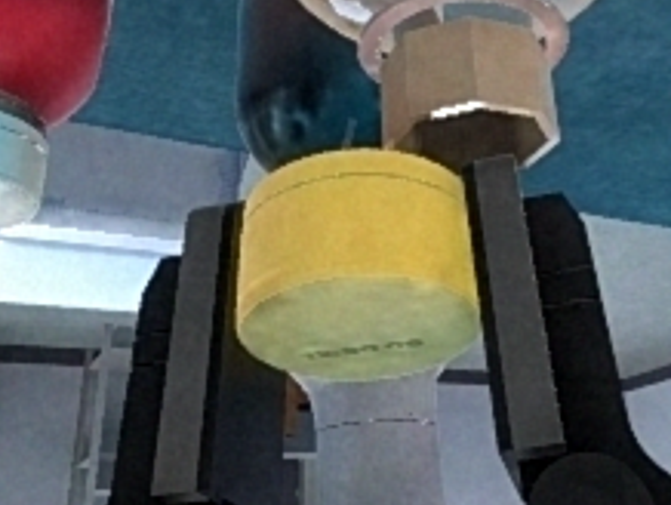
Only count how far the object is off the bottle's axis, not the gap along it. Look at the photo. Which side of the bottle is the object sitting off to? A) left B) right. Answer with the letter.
A
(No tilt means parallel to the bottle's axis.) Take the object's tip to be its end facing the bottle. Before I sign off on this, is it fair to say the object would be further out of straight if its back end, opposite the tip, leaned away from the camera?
No
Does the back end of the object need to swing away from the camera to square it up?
Yes
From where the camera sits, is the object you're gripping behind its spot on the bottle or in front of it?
In front
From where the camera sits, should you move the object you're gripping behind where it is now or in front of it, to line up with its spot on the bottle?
Behind
